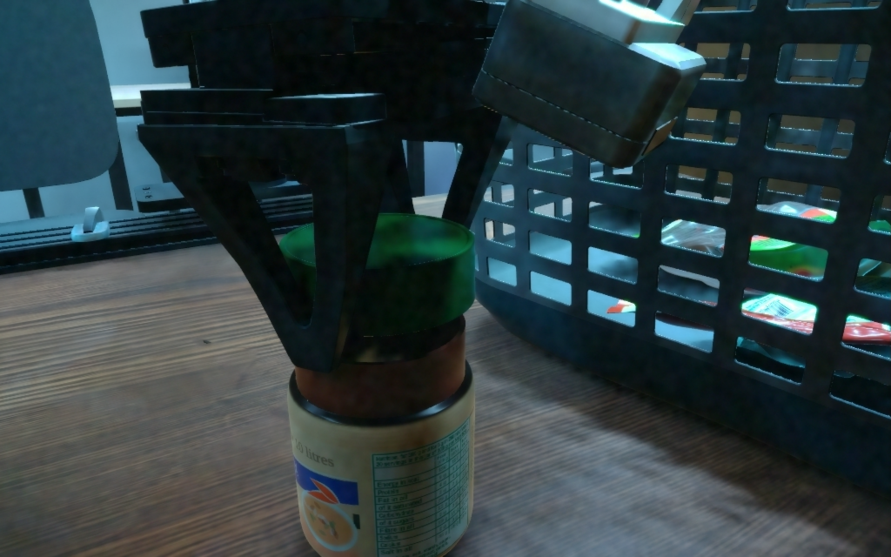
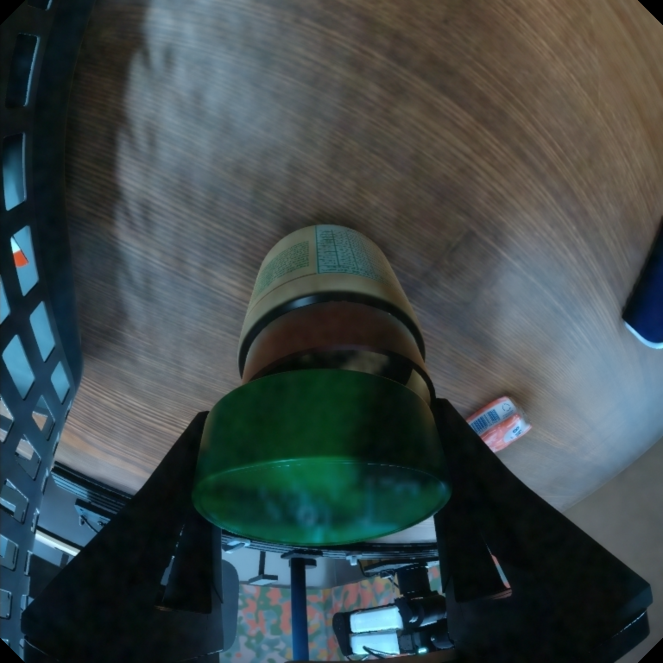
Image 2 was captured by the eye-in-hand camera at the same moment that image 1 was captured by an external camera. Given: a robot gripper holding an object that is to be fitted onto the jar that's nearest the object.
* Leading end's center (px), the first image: (380, 294)
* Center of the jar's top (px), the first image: (379, 322)
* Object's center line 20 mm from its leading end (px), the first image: (378, 239)
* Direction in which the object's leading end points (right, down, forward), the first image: [0.01, 0.93, 0.36]
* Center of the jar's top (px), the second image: (337, 421)
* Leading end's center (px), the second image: (320, 449)
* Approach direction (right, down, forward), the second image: [-0.07, -0.60, 0.80]
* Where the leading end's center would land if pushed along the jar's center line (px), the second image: (319, 428)
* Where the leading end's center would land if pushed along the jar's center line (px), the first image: (381, 314)
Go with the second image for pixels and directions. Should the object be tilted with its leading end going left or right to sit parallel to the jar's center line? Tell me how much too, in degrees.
Left, 1°
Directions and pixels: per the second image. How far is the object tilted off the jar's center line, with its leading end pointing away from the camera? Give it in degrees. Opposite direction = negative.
0
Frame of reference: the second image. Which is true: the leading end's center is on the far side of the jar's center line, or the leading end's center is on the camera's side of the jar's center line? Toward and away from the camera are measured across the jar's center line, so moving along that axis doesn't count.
Far side
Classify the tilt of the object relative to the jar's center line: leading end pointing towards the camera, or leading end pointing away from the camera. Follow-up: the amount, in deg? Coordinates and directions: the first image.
Towards, 1°
